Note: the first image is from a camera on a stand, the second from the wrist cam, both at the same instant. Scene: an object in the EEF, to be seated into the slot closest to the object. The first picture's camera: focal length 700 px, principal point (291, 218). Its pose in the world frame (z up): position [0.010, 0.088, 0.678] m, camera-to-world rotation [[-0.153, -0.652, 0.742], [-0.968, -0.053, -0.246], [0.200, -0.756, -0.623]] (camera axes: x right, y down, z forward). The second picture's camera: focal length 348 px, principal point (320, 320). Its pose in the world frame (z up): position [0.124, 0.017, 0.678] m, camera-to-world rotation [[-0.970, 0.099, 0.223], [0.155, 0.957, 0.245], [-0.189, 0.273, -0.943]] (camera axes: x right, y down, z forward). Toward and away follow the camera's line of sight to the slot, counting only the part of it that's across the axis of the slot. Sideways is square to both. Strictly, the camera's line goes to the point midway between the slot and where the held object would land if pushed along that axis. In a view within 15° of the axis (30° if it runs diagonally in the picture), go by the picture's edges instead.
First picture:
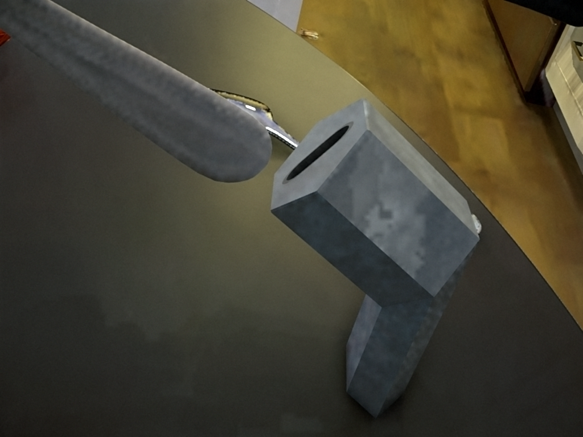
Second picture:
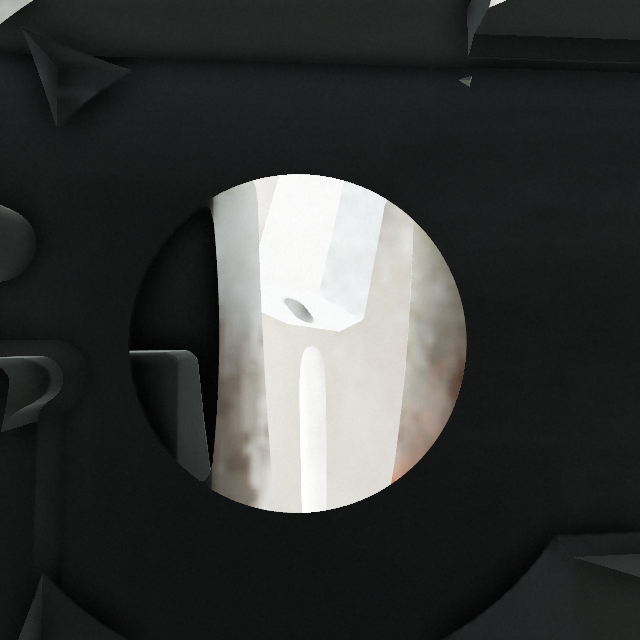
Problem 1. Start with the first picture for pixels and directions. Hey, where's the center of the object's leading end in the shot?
(261, 169)

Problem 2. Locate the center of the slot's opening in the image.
(316, 153)

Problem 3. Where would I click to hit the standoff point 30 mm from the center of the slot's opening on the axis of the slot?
(230, 72)

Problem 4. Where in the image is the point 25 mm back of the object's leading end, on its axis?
(182, 117)

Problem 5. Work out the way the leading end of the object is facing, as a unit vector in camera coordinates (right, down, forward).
[0.73, 0.45, 0.52]

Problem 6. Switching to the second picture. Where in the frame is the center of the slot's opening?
(300, 311)

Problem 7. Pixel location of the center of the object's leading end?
(313, 347)

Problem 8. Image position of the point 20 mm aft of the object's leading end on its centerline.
(313, 411)

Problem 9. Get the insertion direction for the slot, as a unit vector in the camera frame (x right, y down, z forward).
[0.21, -0.94, 0.27]

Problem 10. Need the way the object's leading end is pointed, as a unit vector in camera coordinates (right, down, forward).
[-0.02, -0.96, 0.27]

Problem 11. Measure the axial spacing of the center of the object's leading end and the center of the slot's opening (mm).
7.5 mm

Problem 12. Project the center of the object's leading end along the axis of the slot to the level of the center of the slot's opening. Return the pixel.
(318, 325)

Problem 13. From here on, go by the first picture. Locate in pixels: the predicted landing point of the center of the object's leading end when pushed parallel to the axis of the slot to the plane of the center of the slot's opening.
(282, 187)

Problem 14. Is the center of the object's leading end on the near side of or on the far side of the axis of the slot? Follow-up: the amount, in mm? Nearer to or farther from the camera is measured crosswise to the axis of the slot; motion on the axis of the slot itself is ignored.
Far side, 1.9 mm

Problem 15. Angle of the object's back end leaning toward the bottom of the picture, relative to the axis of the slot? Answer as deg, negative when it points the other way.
8

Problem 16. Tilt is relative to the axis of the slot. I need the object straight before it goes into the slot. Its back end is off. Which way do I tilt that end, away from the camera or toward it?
Away from the camera.
